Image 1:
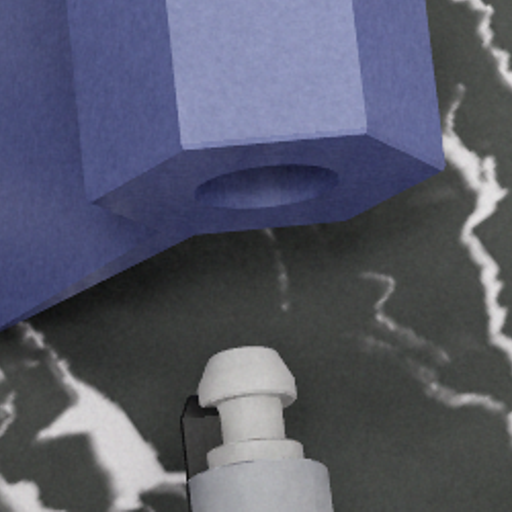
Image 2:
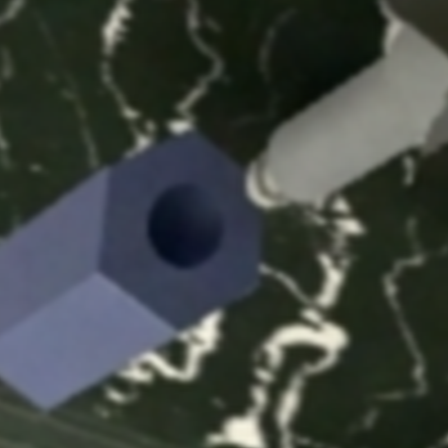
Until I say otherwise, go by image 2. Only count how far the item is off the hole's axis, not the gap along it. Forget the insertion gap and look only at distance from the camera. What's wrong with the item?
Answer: Too far from the camera.
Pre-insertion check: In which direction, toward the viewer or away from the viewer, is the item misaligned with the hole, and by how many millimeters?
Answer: Away from the viewer, 6.7 mm
